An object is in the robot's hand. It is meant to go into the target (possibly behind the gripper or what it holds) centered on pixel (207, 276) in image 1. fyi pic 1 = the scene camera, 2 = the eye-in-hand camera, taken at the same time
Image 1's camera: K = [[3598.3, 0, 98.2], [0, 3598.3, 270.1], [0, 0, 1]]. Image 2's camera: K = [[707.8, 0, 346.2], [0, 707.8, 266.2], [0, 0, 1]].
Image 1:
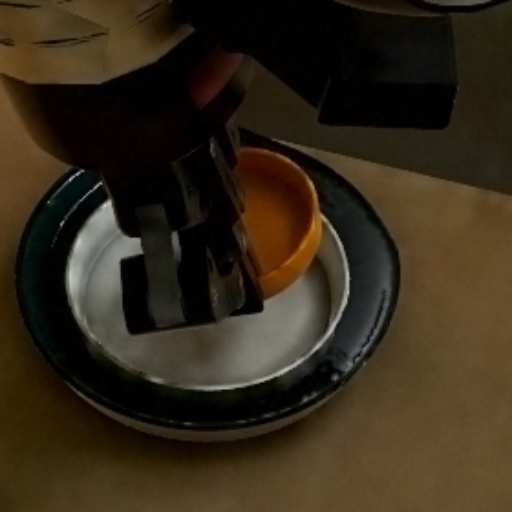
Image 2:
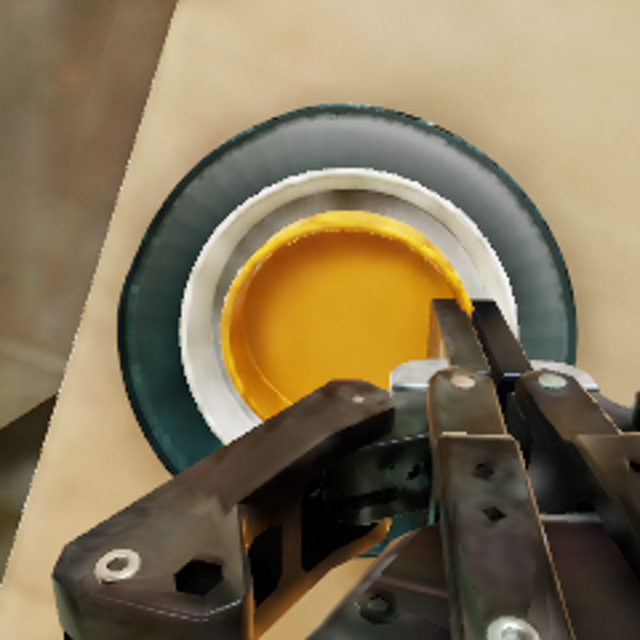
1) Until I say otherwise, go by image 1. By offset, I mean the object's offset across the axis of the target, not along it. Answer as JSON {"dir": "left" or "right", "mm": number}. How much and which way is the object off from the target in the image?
{"dir": "right", "mm": 9.0}

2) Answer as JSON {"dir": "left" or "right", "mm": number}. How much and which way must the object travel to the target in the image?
{"dir": "left", "mm": 9.0}

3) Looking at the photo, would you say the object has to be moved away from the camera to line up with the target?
Yes

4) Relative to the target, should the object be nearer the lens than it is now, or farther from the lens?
Farther

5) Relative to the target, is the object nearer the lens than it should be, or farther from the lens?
Nearer

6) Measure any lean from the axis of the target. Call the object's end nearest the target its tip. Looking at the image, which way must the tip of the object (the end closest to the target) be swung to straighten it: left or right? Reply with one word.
left
